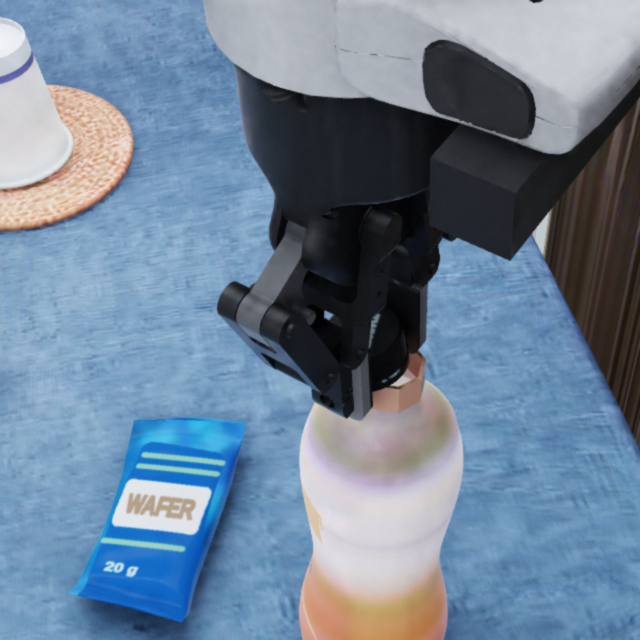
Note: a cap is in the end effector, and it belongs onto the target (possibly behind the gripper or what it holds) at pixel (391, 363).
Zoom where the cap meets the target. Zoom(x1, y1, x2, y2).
zoom(260, 280, 460, 480)
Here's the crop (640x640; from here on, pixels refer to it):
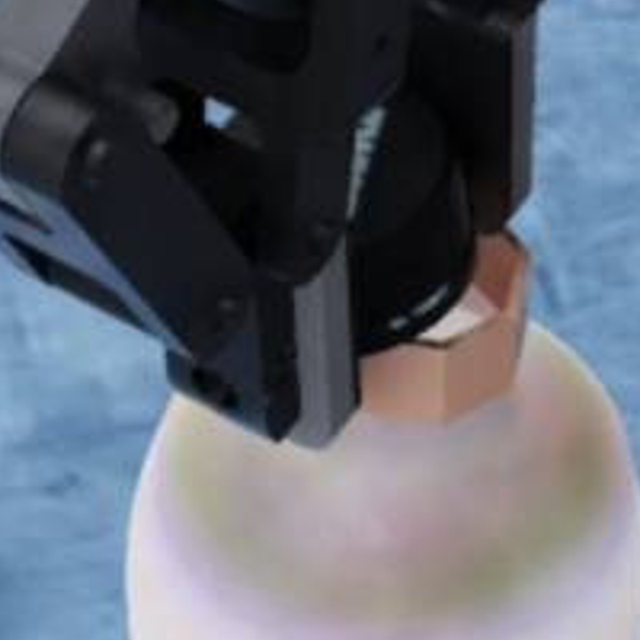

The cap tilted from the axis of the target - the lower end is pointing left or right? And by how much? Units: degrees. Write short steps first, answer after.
Lower end at (344, 260)
10 mm back along its center line: (331, 202)
If it were straight, that would be at (345, 203)
The difference has a component of 14.7 px left
At about 8.4 px/mm, that's 14.7 / 8.4 = 1.7 mm
Its tail end leans asin(1.7 / 10) = 10° that way, so its lower end points right
Answer: right, 10°

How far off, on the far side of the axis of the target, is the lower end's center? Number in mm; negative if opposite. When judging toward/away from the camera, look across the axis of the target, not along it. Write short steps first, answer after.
Lower end at (344, 260), target at (420, 267)
Gap along the axis ≈ 3.7 mm
Pushed straight on, it lands at (344, 281)
Its miss has a component of 15.7 px towards the camera
Scale that way ≈ 6.06 px/mm
Offset = 15.7 / 6.06 = 2.6 mm
Answer: -2.6
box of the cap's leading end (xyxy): [211, 163, 479, 361]
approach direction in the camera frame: [0.01, 0.70, 0.71]
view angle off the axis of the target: 43°
